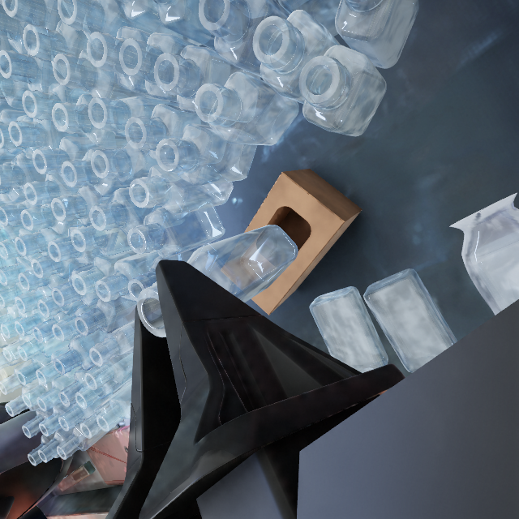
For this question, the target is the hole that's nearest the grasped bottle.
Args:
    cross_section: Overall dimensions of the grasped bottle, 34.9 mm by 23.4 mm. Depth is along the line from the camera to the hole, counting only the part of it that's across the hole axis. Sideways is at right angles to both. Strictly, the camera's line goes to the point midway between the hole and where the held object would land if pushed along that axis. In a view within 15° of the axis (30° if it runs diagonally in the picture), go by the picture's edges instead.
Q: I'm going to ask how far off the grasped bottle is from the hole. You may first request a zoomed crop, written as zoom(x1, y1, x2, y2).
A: zoom(110, 90, 400, 380)
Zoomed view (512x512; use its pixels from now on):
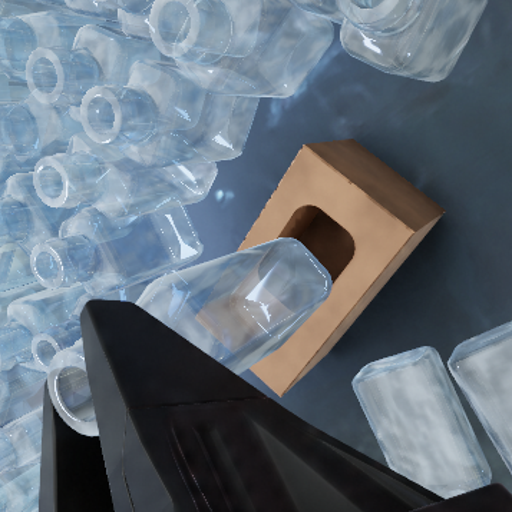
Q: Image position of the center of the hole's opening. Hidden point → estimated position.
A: [304, 261]
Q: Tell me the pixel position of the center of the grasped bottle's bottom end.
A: [282, 292]
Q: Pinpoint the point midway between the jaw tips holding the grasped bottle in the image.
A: [90, 342]
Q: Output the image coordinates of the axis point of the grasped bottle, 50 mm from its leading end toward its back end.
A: [180, 343]
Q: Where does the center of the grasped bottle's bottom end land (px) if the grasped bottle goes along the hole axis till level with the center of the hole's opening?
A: [316, 272]
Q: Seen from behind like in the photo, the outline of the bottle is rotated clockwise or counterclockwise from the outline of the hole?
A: clockwise
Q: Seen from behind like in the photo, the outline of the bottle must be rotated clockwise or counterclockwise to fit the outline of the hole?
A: counterclockwise
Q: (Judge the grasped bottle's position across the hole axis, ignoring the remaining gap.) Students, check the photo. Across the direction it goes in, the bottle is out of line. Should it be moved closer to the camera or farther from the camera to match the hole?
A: Farther
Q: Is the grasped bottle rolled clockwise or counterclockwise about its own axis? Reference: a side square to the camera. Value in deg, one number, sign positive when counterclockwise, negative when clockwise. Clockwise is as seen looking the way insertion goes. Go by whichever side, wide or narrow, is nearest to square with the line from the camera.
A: 19
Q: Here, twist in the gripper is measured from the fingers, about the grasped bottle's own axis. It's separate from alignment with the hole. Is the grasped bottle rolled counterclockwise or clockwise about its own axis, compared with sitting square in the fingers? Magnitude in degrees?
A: clockwise, 4 degrees
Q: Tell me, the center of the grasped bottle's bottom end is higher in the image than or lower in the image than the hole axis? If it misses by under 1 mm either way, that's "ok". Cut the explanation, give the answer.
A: lower
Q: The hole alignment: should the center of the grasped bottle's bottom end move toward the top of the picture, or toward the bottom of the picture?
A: up
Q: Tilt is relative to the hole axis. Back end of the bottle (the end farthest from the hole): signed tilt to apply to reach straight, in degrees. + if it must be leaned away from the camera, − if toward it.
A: -2°
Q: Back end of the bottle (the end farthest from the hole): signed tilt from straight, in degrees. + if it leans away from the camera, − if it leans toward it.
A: 2°
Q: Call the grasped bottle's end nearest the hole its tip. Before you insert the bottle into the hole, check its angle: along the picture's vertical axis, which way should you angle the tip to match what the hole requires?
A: Up
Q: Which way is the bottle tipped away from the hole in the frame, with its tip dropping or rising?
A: dropping
